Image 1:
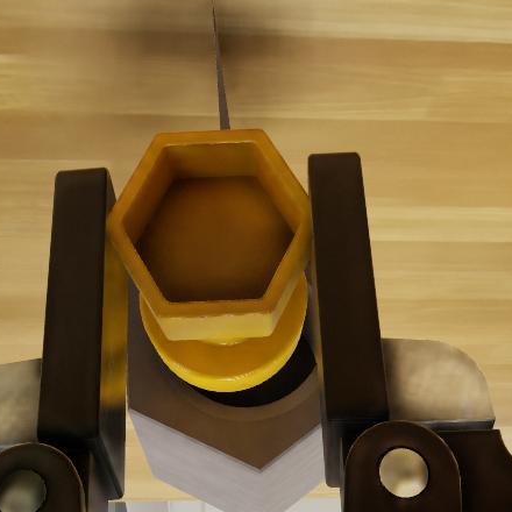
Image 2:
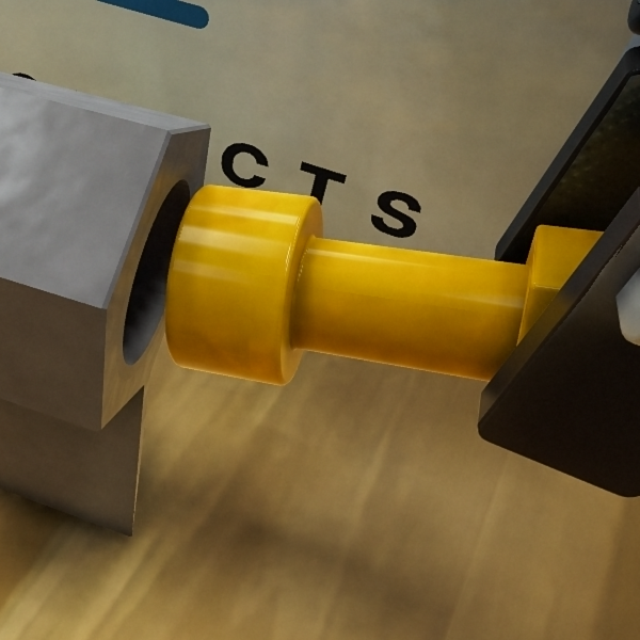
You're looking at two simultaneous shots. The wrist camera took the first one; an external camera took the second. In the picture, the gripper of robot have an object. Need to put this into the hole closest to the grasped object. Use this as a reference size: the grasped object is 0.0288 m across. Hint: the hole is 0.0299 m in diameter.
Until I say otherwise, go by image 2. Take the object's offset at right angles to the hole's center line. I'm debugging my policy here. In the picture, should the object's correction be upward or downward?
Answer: Downward
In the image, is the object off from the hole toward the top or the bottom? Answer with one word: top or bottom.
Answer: top
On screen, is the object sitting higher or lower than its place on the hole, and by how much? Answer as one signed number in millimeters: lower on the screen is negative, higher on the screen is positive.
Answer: +1 mm
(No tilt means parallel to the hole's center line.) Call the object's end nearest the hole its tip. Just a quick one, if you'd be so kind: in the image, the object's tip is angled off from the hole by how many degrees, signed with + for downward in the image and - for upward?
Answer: +7°
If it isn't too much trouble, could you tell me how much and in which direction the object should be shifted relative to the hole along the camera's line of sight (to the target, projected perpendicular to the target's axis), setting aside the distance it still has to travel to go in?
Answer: 4 mm toward the camera
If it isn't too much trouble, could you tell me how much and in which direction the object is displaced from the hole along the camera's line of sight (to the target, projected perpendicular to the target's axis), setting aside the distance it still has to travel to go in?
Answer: 4 mm away from the camera
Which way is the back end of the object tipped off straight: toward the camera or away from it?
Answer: The back end is tipped toward the camera.
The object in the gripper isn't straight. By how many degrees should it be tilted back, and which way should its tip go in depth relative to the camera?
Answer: 6°, tip toward the camera
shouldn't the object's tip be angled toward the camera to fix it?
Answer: yes
